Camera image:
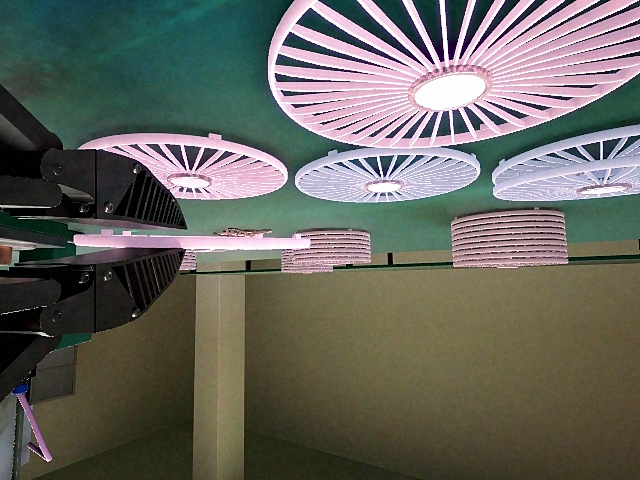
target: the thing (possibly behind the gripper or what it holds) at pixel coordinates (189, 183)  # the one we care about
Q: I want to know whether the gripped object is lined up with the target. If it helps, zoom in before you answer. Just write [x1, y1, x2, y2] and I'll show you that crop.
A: [90, 0, 440, 350]
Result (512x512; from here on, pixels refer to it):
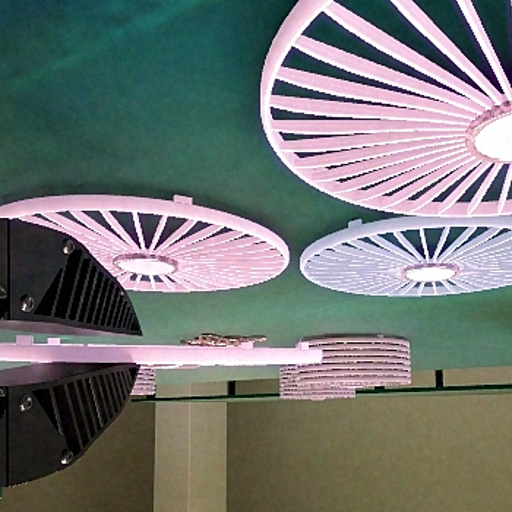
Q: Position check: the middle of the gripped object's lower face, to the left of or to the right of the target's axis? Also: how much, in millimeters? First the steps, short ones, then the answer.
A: Leading end at (165, 339), target at (146, 268)
Gap along the axis ≈ 39.0 mm
Pushed straight on, it lands at (166, 255)
Its miss has a component of 20.2 px to the right
Scale that way ≈ 2.21 px/mm
Offset = 20.2 / 2.21 = 9.1 mm
Answer: Right, 9.1 mm
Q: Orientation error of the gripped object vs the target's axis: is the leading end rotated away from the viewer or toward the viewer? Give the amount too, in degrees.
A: Toward, 7°
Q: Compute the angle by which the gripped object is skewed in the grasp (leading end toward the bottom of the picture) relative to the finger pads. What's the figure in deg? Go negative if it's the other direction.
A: -89
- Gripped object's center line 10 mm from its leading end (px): (164, 362)
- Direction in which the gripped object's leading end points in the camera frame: [0.02, -1.00, -0.01]
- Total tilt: 7°
